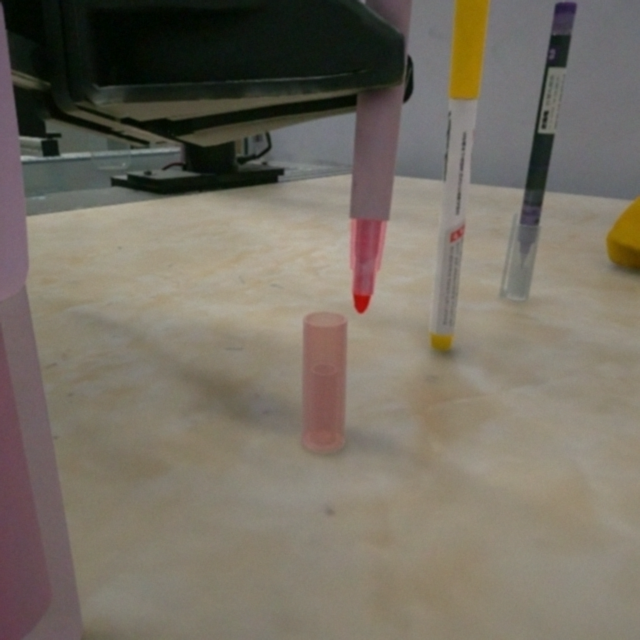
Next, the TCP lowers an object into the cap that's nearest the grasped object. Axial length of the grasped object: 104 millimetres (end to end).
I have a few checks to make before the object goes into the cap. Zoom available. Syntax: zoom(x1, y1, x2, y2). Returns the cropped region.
zoom(280, 180, 470, 370)
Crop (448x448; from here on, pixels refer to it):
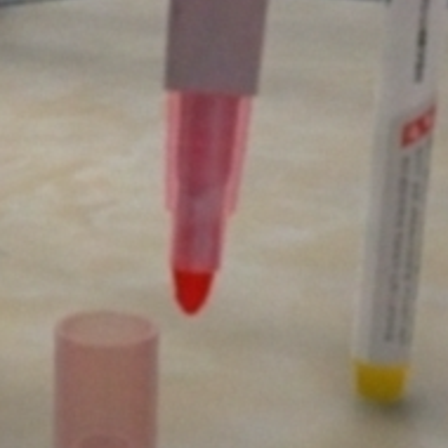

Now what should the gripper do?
Tilt the object's tail end 3° to the left and 12° toward the viewer, pivoting on its lower end. Shift the object 10 mm to the left. Then guide it straight in.
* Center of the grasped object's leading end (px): (189, 315)
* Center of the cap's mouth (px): (107, 326)
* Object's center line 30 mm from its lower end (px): (212, 60)
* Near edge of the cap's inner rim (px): (105, 342)
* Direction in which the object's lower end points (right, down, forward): [-0.08, 0.99, 0.15]
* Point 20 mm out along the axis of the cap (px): (110, 164)
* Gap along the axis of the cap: 2 mm
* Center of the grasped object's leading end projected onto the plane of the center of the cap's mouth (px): (189, 330)
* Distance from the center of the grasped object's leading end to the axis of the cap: 10 mm
